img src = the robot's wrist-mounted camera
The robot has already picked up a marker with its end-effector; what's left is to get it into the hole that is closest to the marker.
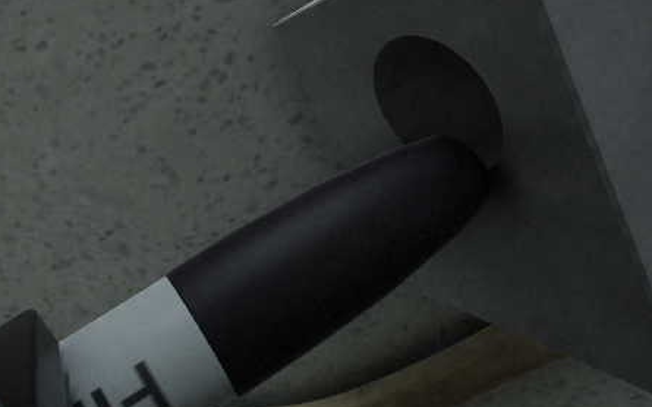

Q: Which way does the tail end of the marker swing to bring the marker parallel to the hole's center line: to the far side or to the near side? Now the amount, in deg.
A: near side, 1.0°
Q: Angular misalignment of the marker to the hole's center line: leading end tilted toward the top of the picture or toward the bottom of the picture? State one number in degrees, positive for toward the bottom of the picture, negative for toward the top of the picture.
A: 0.7
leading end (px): (458, 168)
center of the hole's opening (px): (430, 108)
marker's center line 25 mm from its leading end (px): (336, 246)
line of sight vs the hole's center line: 53.2°
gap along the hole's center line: 2 mm
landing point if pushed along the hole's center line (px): (468, 161)
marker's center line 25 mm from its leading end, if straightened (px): (338, 248)
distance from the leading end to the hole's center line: 11 mm
